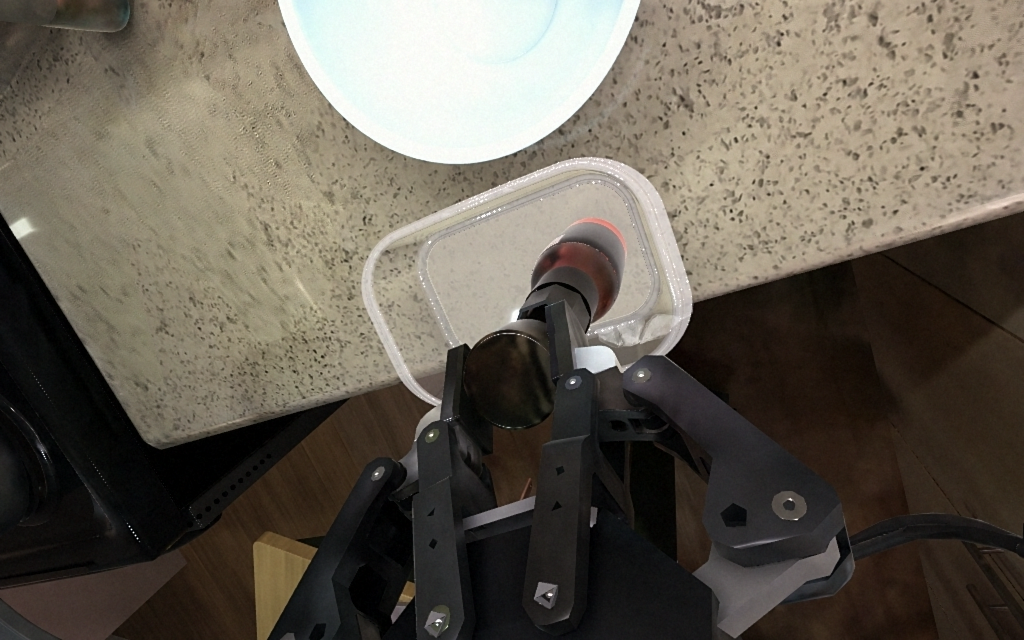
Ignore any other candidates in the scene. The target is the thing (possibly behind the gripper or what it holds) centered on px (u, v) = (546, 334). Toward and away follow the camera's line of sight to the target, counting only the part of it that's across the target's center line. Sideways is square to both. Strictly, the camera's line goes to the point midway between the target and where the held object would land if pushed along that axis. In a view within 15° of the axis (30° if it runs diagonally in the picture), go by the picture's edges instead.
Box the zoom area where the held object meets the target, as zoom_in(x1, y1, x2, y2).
zoom_in(430, 230, 640, 440)
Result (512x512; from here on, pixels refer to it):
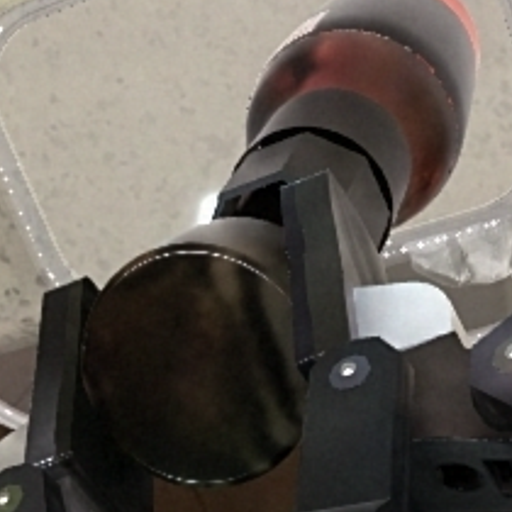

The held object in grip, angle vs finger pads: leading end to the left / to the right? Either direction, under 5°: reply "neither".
neither

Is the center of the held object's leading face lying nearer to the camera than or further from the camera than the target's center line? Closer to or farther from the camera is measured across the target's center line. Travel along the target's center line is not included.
further

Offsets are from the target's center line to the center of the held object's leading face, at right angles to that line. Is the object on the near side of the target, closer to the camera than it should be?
No

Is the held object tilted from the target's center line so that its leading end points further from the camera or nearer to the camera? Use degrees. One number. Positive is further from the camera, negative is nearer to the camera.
11

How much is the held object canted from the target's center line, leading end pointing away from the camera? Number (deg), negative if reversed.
11
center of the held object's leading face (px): (241,328)
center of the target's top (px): (283,255)
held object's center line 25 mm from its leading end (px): (198,369)
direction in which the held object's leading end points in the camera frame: [0.26, -0.13, 0.96]

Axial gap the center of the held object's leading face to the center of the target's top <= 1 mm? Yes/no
no
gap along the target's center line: 1.8 cm
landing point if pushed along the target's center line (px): (266,283)
